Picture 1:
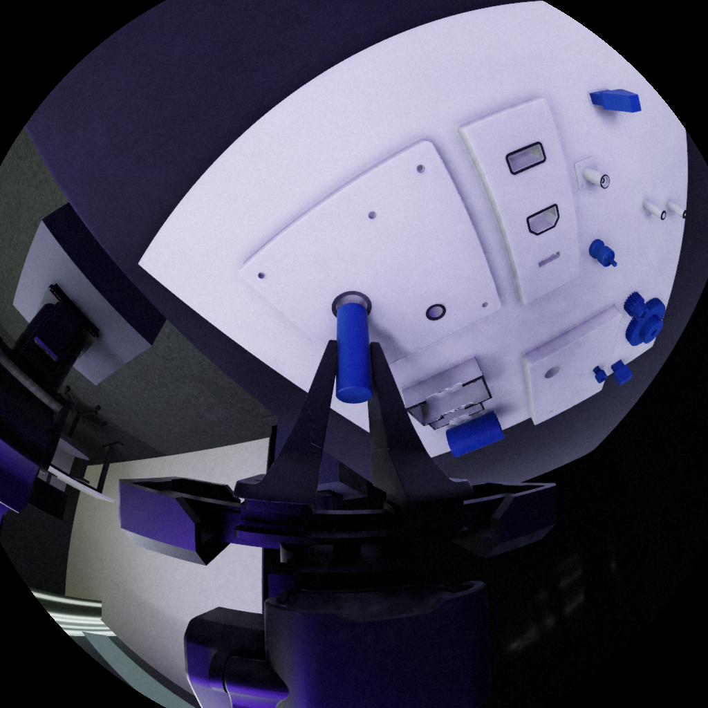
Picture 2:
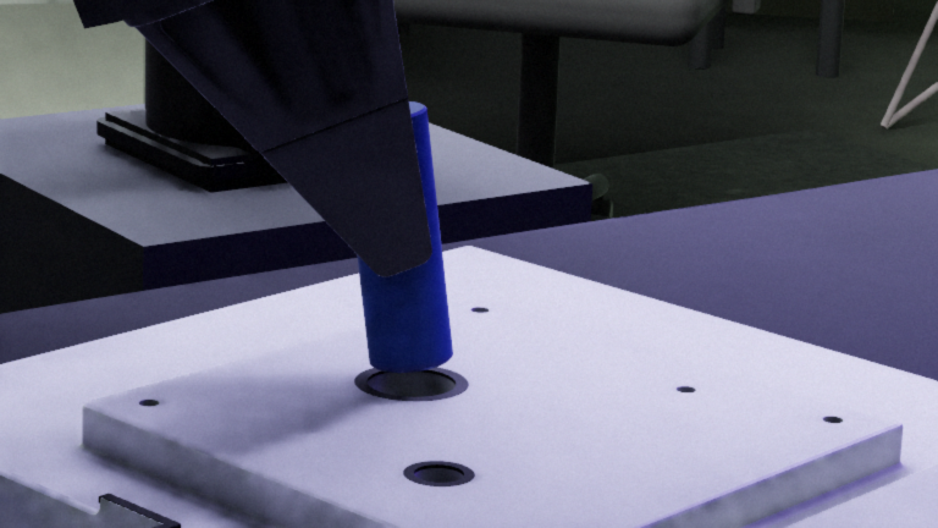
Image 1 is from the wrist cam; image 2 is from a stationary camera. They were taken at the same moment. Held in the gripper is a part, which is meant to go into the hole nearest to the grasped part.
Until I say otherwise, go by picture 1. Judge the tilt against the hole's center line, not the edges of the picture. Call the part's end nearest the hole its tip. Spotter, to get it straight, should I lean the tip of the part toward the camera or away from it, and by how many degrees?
Away from the camera, 7°
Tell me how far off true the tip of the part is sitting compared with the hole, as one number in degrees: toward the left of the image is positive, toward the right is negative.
-3°
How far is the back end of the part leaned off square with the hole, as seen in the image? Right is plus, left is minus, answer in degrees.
-3°
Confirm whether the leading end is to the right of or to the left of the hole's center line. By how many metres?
0.0000 m
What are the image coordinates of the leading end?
(352, 312)
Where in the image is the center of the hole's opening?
(351, 307)
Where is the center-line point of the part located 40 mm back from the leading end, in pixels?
(353, 377)
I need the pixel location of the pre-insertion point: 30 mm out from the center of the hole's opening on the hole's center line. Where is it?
(355, 346)
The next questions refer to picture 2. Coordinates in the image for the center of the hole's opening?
(411, 382)
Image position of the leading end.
(411, 360)
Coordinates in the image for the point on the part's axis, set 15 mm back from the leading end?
(403, 285)
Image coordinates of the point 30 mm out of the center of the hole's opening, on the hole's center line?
(416, 231)
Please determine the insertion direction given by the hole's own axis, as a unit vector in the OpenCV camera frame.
[-0.04, 0.96, 0.28]
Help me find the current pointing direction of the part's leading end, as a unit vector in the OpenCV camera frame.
[0.10, 0.96, 0.27]
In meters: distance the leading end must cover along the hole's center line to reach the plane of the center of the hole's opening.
0.0045 m
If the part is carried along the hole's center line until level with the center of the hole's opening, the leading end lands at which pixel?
(410, 382)
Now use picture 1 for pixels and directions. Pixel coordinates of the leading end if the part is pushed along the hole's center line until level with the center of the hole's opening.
(351, 307)
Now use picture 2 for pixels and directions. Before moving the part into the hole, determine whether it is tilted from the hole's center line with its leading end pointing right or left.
Right
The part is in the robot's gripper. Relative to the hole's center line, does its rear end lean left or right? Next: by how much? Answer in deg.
Left, 8°
